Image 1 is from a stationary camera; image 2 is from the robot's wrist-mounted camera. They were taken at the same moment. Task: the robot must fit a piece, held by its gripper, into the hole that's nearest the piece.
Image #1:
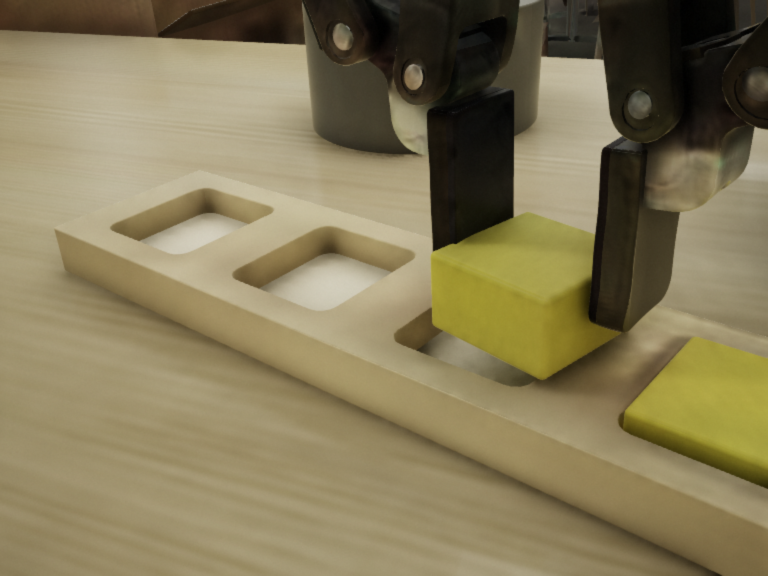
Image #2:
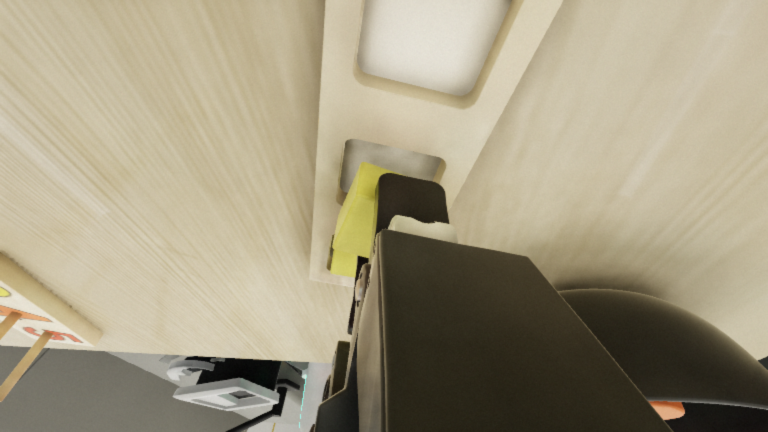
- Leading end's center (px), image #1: (533, 326)
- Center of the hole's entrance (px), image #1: (499, 324)
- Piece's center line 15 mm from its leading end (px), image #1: (535, 261)
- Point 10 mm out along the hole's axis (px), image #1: (500, 283)
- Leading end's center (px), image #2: (386, 201)
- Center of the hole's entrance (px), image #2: (387, 184)
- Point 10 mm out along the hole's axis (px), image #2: (385, 203)
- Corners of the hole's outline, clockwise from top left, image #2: (343, 136), (450, 159), (421, 222), (334, 205)
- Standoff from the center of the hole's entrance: 1 mm
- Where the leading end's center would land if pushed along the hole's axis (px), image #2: (386, 198)
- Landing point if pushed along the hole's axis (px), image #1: (532, 331)
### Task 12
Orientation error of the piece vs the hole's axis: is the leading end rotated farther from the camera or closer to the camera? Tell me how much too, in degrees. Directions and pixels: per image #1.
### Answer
Closer, 1°
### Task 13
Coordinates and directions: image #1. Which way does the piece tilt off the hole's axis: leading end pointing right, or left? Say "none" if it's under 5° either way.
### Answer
none
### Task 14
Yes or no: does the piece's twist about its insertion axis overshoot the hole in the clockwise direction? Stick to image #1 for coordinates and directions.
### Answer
Yes
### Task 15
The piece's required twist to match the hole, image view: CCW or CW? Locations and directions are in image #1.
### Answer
CCW
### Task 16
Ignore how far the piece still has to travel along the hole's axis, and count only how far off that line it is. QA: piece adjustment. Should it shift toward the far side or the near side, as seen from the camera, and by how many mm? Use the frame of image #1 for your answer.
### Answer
Far side, 3 mm
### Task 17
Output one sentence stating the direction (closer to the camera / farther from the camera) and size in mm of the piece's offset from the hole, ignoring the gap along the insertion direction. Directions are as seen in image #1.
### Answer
The piece is 3 mm closer to the camera.
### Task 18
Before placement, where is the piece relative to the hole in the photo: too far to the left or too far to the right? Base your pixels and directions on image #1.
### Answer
It's too far to the right.
